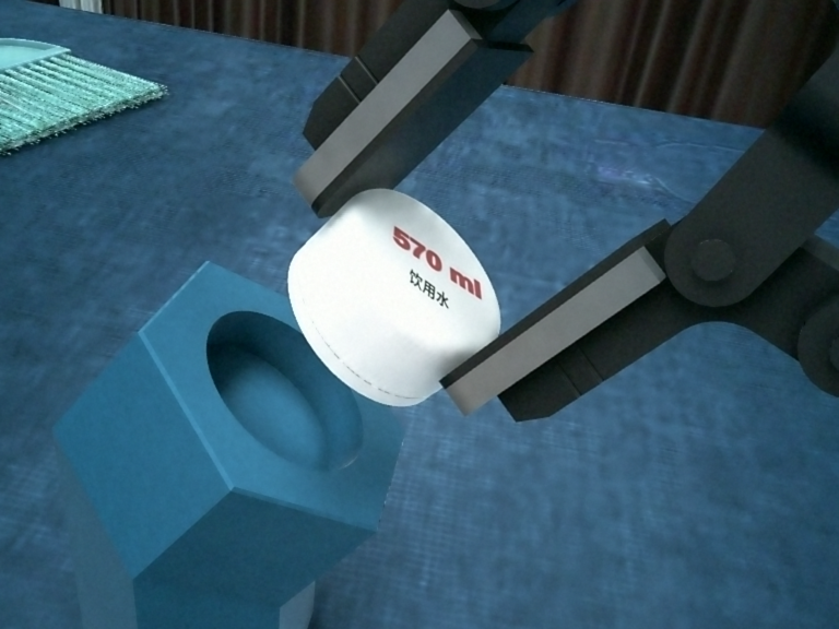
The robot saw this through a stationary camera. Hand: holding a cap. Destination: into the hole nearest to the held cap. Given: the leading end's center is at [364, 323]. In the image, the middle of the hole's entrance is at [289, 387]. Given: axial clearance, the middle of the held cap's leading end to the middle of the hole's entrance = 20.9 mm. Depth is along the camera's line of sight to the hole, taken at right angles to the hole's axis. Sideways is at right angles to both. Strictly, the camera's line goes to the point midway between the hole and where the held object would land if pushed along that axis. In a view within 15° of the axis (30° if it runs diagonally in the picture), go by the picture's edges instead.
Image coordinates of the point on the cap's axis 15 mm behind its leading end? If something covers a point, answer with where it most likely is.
[424, 273]
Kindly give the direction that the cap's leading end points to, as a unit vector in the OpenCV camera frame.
[-0.66, 0.53, 0.52]
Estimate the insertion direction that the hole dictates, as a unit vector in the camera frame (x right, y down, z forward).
[-0.67, 0.61, 0.41]
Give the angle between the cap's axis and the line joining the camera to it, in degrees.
55°
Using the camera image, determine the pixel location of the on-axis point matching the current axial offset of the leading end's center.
[364, 316]
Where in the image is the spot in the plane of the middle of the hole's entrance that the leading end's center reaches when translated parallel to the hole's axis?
[288, 394]
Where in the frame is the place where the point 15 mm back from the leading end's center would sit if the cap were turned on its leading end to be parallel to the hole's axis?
[425, 266]
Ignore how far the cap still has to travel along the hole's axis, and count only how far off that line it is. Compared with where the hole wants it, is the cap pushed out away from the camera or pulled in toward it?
Pulled in
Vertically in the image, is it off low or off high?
Low
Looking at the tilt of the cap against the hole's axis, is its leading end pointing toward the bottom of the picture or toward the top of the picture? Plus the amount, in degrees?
up, 3°
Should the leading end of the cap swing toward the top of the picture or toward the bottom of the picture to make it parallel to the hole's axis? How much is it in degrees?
down, 3°
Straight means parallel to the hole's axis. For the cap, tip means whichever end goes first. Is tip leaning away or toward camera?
away
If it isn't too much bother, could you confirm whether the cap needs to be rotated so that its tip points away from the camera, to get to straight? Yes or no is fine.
No
